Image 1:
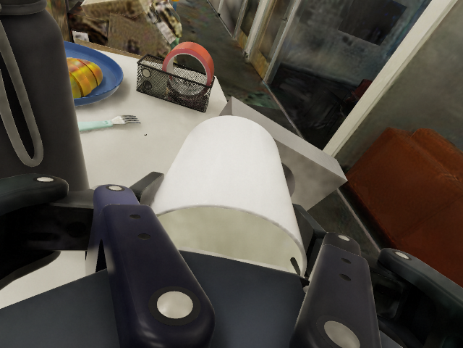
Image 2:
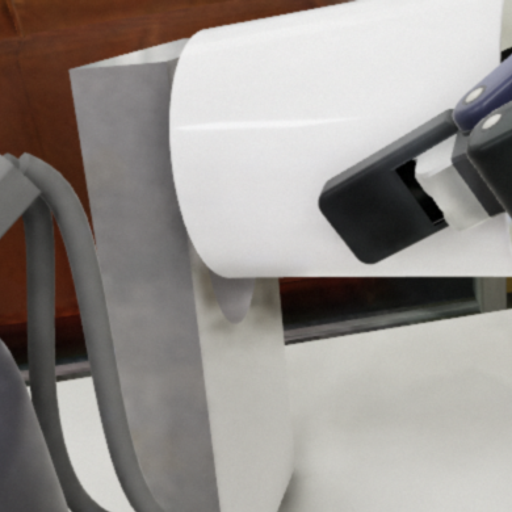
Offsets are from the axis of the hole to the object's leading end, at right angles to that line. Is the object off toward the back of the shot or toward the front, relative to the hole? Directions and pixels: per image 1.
Toward the front

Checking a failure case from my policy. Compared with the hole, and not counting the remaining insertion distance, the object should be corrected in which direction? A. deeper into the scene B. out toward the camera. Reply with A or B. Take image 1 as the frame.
A

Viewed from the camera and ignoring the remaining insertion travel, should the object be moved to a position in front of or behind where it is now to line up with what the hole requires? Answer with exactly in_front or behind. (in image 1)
behind

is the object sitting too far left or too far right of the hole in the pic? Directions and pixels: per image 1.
too far left

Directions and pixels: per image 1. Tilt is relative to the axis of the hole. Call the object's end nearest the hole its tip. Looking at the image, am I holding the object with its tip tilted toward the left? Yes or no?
No

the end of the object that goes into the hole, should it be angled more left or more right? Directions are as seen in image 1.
left

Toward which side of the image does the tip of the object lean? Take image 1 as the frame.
Right

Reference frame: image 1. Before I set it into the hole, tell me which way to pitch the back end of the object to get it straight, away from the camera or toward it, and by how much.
Away from the camera by 6°
